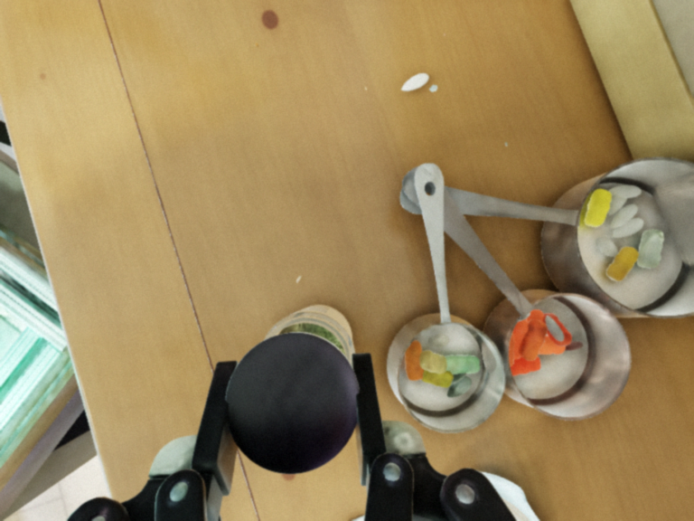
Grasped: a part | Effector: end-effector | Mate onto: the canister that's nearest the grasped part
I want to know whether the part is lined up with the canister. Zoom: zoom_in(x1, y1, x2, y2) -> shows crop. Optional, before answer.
zoom_in(140, 260, 400, 520)
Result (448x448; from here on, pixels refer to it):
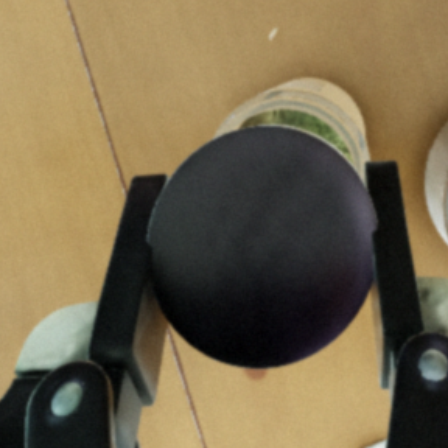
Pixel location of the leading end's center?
[269, 232]
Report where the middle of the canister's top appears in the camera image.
[282, 184]
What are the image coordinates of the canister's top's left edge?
[198, 184]
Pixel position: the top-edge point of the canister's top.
[283, 99]
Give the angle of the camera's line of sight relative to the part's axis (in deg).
10.7 deg
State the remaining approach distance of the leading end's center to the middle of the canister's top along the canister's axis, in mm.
Can't tell exactly from nearly end-on: probably 6 to 23 mm. A look from the side would help.
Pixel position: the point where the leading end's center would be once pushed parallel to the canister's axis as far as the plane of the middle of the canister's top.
[276, 215]
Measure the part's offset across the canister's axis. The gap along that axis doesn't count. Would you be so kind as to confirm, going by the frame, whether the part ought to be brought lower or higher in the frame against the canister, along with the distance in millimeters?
Higher, 7.0 mm
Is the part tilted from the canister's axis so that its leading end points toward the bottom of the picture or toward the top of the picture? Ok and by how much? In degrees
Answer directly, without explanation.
down, 5.7 deg
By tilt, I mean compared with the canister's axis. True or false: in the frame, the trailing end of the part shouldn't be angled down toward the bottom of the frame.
False
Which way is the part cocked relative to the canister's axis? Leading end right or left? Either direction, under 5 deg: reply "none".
none
